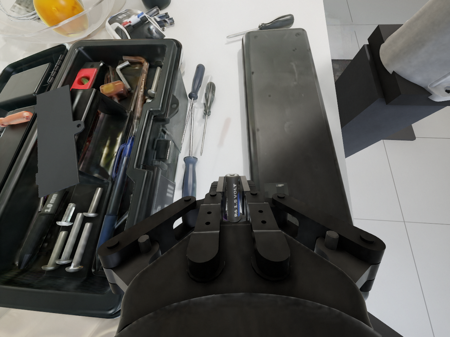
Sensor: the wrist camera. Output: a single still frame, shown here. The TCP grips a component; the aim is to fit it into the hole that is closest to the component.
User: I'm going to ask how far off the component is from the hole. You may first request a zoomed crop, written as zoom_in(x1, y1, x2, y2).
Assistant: zoom_in(190, 170, 290, 270)
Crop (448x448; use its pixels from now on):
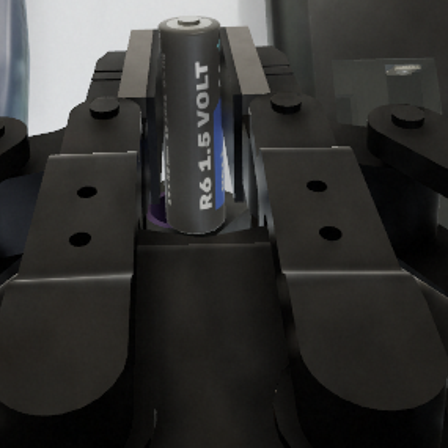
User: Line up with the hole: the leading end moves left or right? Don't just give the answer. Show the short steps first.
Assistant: Leading end at (195, 219), hole at (180, 208)
Gap along the axis ≈ 1.0 mm
Pushed straight in, it lands at (195, 223)
Its miss has a component of 15.4 px right
Scale that way ≈ 4.12 px/mm
Offset = 15.4 / 4.12 = 3.7 mm
So: left
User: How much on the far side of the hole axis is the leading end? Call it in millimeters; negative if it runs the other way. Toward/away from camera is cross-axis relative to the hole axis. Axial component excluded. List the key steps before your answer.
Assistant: Leading end at (195, 219), hole at (180, 208)
Gap along the axis ≈ 1.0 mm
Pushed straight in, it lands at (195, 223)
Its miss has a component of 15.0 px closer to the camera
Scale that way ≈ 2.2 px/mm
Offset = 15.0 / 2.2 = 6.8 mm
So: -6.8
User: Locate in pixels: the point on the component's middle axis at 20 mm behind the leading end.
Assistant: (193, 141)
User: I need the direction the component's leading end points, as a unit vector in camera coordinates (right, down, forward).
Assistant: [0.04, 0.97, 0.23]
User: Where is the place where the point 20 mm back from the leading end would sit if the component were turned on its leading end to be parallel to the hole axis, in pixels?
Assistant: (193, 141)
